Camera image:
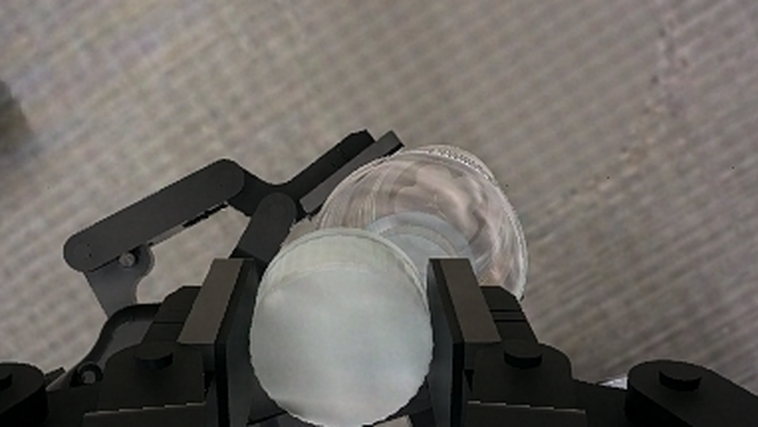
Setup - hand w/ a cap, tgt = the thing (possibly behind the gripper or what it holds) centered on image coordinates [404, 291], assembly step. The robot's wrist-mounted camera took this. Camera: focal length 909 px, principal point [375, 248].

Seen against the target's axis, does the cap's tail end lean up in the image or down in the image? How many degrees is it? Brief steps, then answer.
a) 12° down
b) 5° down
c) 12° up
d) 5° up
Leading end at [342, 309]
10 mm back along its center line: [340, 333]
If it were straight, that would be at [334, 321]
The difference has a component of 12.1 px down in the image
At about 5.89 px/mm, that's 12.1 / 5.89 = 2.1 mm
Its tail end leans asin(2.1 / 10) = 12° that way, so its leading end points up in the image
Final answer: a
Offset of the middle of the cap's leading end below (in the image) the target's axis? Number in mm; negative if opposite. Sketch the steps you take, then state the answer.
Leading end at [342, 309], target at [404, 291]
Gap along the axis ≈ 33.8 mm
Pushed straight on, it lands at [363, 278]
Its miss has a component of 12.0 px up in the image
Scale that way ≈ 4.62 px/mm
Offset = 12.0 / 4.62 = 2.6 mm
Final answer: -2.6
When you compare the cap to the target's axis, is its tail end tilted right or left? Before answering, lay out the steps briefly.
Leading end at [342, 309]
10 mm back along its center line: [340, 333]
If it were straight, that would be at [334, 321]
The difference has a component of 6.3 px right
At about 5.95 px/mm, that's 6.3 / 5.95 = 1.1 mm
Its tail end leans asin(1.1 / 10) = 6° that way, so its leading end points left
Final answer: Right
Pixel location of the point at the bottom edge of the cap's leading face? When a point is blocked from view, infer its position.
[342, 387]
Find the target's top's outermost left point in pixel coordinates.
[346, 290]
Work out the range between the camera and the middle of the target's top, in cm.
19.4 cm
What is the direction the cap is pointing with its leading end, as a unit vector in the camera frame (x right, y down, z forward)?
[-0.01, -0.33, 0.94]
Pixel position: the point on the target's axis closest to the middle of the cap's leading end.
[392, 325]
